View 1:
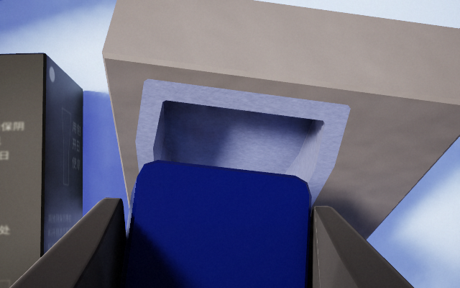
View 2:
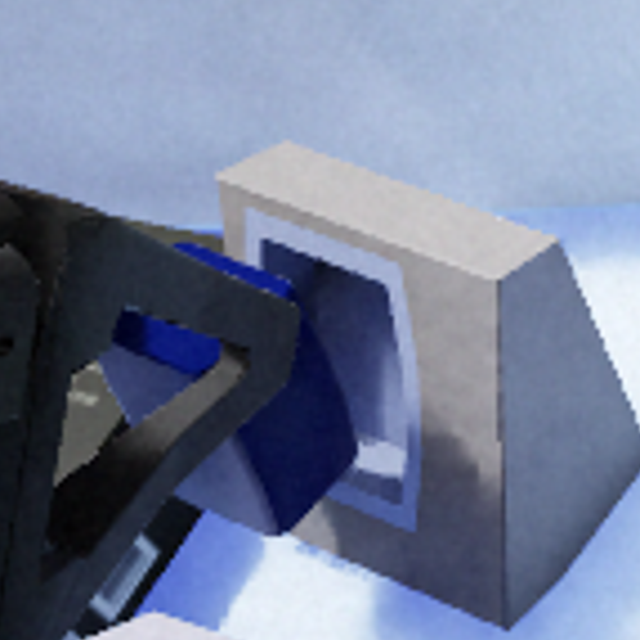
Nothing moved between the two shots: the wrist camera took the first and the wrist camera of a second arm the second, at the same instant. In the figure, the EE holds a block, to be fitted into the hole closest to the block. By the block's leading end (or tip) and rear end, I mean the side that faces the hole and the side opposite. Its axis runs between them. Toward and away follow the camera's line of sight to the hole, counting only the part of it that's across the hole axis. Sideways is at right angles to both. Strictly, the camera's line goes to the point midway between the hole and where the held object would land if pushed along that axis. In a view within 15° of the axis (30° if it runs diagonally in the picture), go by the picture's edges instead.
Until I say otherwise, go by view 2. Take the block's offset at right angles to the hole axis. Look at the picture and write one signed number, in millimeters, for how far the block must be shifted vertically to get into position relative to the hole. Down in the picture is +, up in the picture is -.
+10.1 mm
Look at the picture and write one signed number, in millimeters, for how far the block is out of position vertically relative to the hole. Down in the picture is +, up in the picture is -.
-10.1 mm
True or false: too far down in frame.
False
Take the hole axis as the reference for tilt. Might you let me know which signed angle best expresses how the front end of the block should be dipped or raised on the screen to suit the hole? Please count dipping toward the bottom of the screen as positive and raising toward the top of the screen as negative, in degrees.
+13°
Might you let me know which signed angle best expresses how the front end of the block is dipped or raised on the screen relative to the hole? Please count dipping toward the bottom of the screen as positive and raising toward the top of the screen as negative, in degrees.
-13°
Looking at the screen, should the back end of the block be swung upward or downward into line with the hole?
upward
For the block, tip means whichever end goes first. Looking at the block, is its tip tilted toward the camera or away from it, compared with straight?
toward
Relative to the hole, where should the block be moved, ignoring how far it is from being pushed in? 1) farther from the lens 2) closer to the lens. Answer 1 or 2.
1
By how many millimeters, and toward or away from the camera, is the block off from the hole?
5.0 mm toward the camera.
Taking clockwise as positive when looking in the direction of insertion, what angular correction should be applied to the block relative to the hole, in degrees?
-2°
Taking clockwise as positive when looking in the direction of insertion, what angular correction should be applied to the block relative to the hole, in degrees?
-2°
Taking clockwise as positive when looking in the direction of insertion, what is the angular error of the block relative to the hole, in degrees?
2°
